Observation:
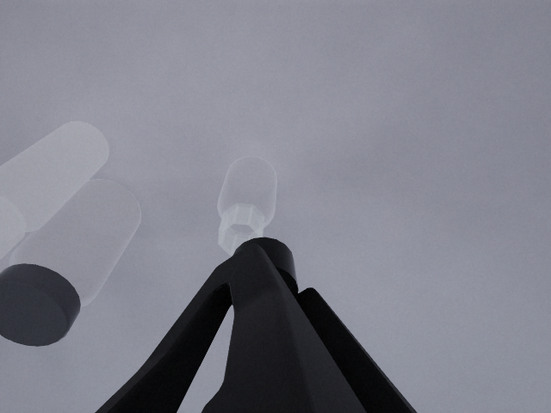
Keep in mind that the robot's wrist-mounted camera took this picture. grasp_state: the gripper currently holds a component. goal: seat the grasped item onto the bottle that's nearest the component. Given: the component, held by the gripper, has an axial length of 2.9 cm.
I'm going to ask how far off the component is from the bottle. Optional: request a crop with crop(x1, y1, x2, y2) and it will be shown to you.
crop(190, 160, 350, 320)
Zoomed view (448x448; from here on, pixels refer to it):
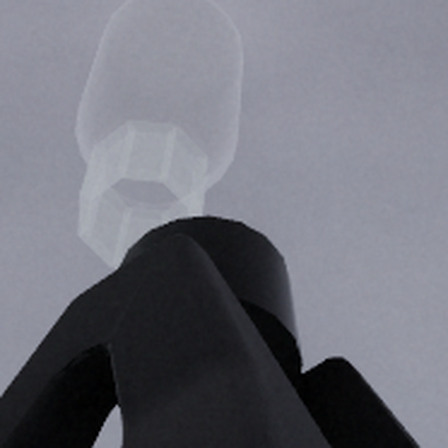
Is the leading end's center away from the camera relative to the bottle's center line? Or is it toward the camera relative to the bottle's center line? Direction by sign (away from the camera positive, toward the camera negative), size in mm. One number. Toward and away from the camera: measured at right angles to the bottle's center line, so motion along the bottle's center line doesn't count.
2.6
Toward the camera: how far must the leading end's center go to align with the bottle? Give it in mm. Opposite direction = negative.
2.6
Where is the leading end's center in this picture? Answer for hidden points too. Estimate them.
(202, 288)
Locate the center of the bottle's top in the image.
(138, 221)
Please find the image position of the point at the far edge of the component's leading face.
(191, 358)
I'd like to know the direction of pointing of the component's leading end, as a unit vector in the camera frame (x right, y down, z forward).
[-0.04, -0.47, 0.88]
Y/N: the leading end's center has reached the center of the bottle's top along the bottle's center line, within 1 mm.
no
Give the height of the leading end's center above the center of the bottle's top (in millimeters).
6.8 mm
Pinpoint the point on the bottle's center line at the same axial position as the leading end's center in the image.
(131, 258)
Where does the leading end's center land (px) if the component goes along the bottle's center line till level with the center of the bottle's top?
(206, 250)
